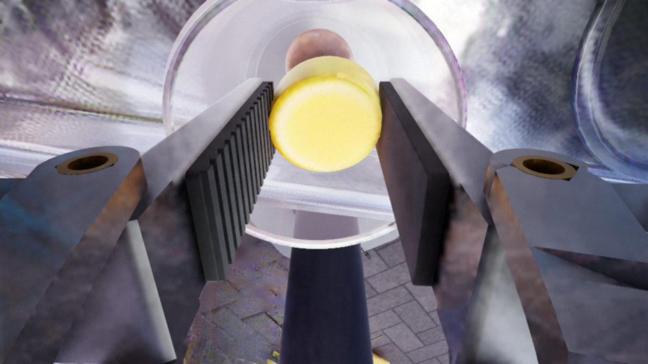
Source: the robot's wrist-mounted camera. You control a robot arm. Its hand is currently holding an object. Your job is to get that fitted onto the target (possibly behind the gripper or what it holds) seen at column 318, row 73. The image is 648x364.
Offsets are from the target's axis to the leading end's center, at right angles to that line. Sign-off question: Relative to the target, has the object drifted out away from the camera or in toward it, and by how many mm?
Out away from the camera, 4.4 mm
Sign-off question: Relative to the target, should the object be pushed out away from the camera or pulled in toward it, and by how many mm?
In toward the camera, 4.4 mm
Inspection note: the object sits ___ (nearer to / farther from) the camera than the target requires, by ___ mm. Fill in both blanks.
Farther from, 4.4 mm
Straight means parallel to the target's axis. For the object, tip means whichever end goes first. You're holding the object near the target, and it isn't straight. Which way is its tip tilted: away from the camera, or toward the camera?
toward
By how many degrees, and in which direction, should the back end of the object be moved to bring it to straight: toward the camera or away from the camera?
7°, toward the camera
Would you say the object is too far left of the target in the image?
No
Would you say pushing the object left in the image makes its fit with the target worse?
No
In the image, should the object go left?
Yes
